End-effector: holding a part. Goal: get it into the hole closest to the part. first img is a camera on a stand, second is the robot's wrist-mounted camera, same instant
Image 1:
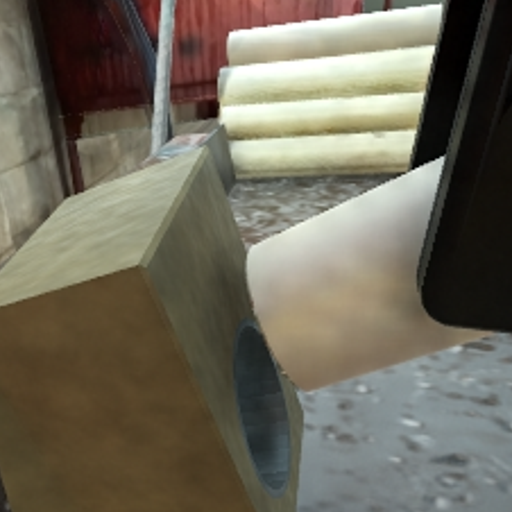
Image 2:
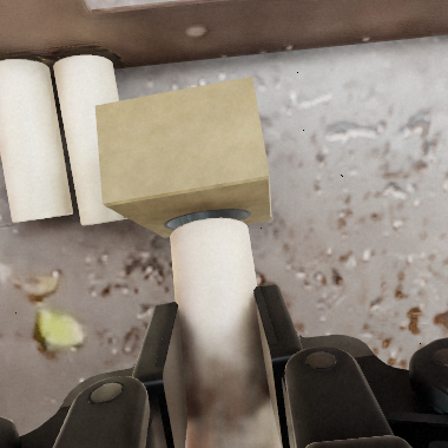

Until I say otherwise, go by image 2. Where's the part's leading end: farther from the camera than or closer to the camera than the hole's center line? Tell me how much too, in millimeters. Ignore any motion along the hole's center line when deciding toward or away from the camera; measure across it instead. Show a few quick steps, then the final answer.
Image 2: leading end at [209, 232], hole at [207, 220]
Image 1: leading end at [281, 318], hole at [264, 406]
Let g be the gap along the axis, d the offset away from image 2's camera, and s the offset to the right in image 2
s ≈ 0.0 mm
In image 2 it looks 3.4 mm out along the axis: 0.98 g + 0.21 d = 3.4
In image 1 it looks -11.9 mm across the axis (down is positive): 0.87 d - 0.49 s = -11.9
Solving: g = 6.4 mm, d = -13.7 mm
Final answer: 13.7 mm closer
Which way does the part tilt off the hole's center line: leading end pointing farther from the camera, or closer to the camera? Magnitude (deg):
9° farther
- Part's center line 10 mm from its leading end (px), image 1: [351, 291]
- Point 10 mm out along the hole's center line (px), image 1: [331, 395]
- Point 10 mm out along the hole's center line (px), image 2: [211, 251]
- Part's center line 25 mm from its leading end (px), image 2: [219, 321]
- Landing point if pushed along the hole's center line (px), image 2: [206, 210]
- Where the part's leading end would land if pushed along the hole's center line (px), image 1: [238, 328]
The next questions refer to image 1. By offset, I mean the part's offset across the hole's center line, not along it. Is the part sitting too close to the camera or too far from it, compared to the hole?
Too close
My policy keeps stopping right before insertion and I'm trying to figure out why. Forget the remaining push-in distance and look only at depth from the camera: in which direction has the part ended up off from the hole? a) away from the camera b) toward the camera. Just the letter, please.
b
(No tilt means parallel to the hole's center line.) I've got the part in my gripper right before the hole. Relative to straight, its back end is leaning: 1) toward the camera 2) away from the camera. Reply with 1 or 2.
1
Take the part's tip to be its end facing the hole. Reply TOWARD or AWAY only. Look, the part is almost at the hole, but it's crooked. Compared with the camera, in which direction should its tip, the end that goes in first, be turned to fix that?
TOWARD
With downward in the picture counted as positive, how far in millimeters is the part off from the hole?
-12.3 mm
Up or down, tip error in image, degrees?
Down 8°
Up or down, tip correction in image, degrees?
Up 8°
